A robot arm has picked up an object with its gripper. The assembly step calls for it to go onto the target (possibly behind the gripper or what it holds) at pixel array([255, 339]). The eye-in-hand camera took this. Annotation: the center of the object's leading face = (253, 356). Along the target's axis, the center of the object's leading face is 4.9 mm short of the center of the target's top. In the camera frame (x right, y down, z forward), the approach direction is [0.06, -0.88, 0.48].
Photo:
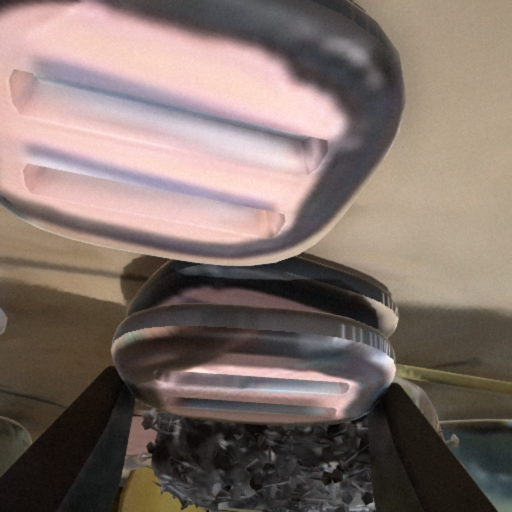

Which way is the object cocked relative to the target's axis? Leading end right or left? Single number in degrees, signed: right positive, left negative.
0.5
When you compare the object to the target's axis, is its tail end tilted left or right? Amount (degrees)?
left, 0.5 deg
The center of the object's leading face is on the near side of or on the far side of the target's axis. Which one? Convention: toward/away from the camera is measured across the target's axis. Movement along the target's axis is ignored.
near side
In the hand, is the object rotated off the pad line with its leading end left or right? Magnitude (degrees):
right, 0.8 deg
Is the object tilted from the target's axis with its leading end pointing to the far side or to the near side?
far side
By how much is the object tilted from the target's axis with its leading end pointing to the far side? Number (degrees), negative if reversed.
1.6
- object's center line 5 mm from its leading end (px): (251, 384)
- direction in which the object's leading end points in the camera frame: [0.07, -0.86, 0.50]
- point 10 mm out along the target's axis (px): (251, 392)
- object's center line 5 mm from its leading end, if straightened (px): (252, 385)
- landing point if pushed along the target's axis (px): (255, 330)
